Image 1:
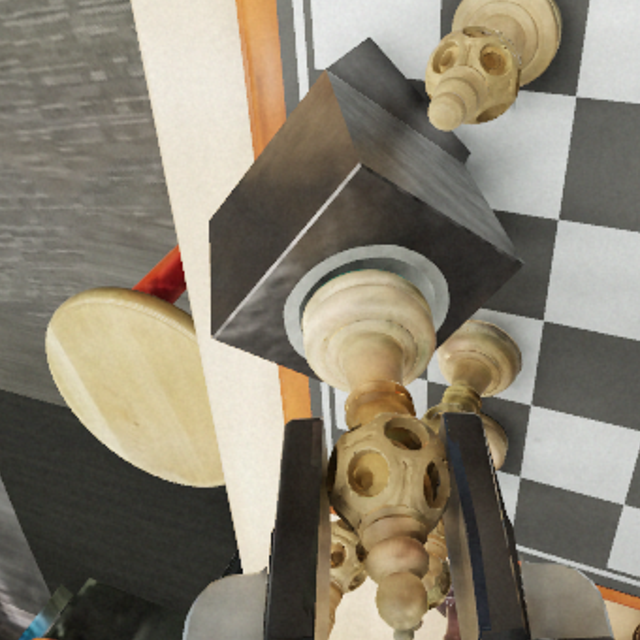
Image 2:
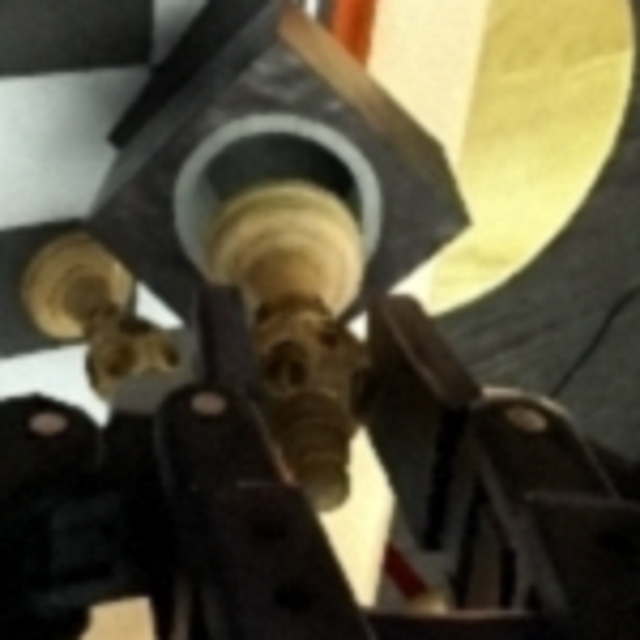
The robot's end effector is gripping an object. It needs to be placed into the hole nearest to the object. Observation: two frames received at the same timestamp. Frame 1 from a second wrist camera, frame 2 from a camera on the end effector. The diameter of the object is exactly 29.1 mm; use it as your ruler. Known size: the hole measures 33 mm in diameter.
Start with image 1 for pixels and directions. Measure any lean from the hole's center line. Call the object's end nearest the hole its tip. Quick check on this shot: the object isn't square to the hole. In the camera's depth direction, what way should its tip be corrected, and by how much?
Toward the camera, 5.7°

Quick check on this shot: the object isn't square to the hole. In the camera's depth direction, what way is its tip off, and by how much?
Away from the camera, 5.7°

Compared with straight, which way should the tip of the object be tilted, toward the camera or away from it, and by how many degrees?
Toward the camera, 5.7°

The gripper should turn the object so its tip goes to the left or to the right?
So the tip goes to the left.

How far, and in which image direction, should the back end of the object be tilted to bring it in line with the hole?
6.3° to the right

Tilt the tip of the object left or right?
Left

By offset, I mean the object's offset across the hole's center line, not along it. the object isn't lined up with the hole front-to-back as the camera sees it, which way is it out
forward, toward the camera

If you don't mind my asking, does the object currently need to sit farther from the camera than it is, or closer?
farther

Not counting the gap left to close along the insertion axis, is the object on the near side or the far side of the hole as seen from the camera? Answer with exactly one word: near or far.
near
